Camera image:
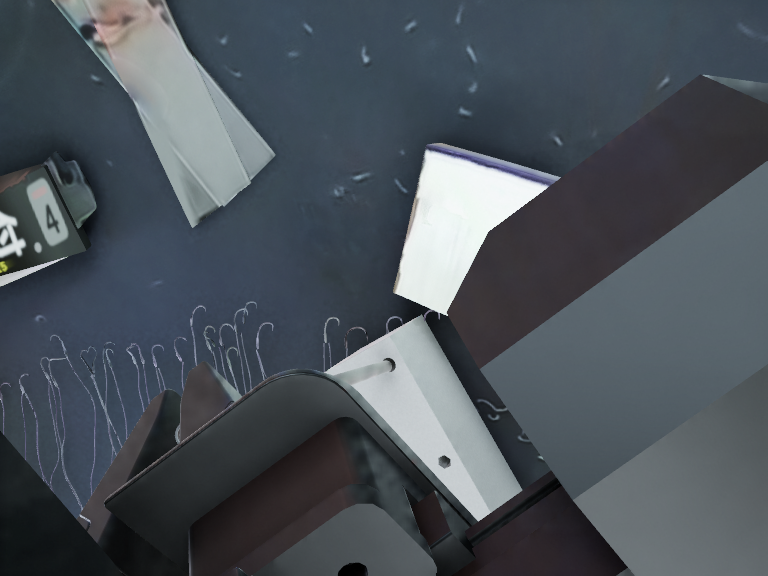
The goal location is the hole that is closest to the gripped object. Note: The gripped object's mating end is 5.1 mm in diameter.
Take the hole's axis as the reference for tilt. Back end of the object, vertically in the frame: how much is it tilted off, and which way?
13°, up
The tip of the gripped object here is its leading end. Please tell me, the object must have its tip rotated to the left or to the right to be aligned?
To the right.
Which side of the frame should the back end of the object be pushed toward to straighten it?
Left
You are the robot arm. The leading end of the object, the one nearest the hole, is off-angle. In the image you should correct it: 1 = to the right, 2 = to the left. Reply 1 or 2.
1
